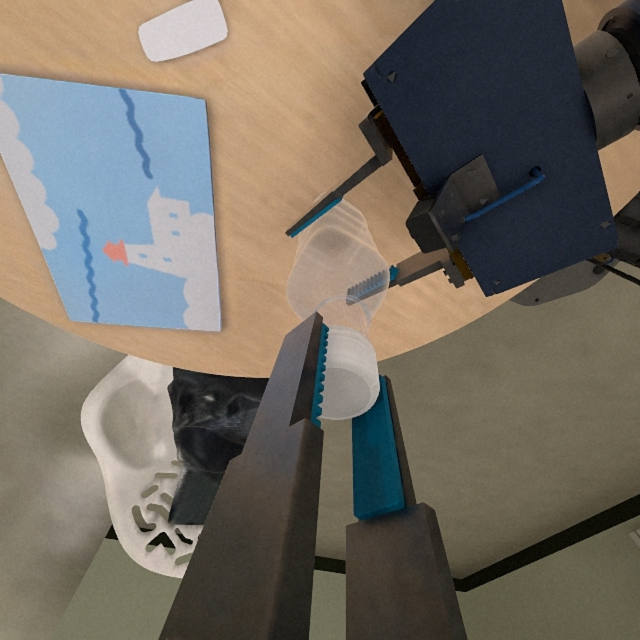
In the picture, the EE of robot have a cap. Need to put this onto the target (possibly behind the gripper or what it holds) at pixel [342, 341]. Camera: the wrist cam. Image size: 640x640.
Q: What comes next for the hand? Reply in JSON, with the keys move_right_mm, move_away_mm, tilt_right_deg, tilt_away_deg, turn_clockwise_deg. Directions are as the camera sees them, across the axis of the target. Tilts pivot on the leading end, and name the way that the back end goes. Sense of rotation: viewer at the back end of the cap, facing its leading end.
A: {"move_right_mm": 3.4, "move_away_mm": 7.7, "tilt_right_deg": 4, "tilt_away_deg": 0, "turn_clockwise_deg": 0}
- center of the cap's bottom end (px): (335,354)
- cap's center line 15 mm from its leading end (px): (334,380)
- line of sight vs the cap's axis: 41 deg
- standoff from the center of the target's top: 18.4 mm
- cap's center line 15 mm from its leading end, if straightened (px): (337,380)
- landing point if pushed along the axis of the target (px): (334,329)
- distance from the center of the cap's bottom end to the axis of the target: 8.4 mm
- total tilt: 4 deg
